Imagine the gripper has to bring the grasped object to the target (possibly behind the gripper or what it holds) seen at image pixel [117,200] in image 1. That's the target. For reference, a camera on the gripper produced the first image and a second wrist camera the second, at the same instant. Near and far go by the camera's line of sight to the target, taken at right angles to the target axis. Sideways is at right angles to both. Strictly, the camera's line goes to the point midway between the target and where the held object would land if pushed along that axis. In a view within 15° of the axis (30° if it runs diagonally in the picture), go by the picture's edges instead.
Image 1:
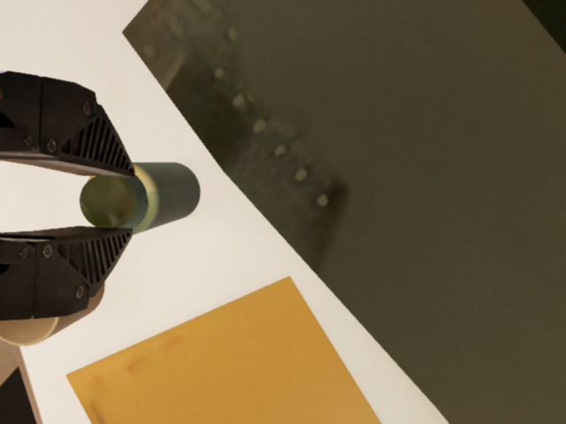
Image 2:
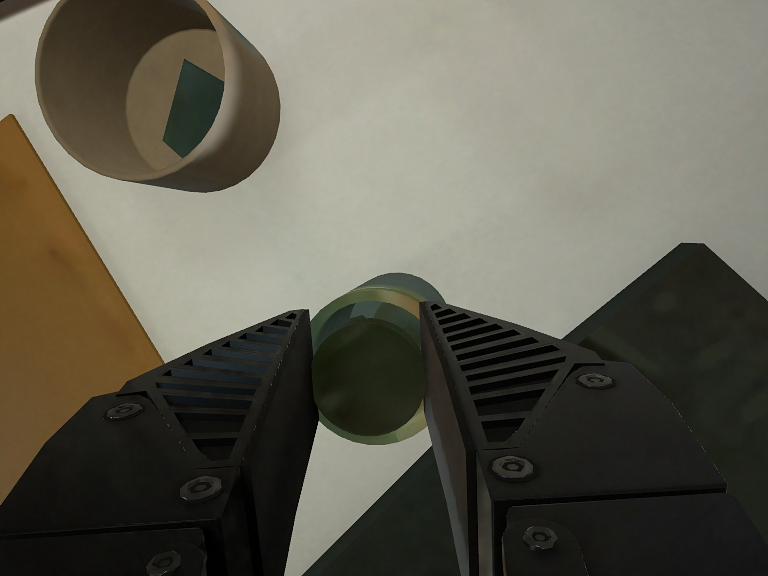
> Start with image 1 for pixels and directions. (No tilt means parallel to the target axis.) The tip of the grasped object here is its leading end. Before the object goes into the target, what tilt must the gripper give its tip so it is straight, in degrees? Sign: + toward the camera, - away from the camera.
+4°
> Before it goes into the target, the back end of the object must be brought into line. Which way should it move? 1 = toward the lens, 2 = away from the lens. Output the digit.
2
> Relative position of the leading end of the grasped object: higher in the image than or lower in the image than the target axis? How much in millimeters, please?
0.0 mm
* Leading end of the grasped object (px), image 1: [112, 201]
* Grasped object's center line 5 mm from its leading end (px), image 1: [106, 202]
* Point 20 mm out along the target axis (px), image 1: [92, 204]
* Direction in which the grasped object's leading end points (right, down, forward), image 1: [0.10, -0.11, 0.99]
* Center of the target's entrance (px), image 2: [372, 368]
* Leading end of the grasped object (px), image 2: [370, 372]
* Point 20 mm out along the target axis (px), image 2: [360, 391]
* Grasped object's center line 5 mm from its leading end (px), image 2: [367, 379]
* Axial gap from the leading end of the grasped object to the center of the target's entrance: 4.4 mm
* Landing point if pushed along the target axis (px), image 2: [372, 368]
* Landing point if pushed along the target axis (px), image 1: [117, 200]
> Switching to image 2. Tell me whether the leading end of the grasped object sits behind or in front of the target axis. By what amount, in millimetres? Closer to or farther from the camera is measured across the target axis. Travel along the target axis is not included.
0.2 mm in front
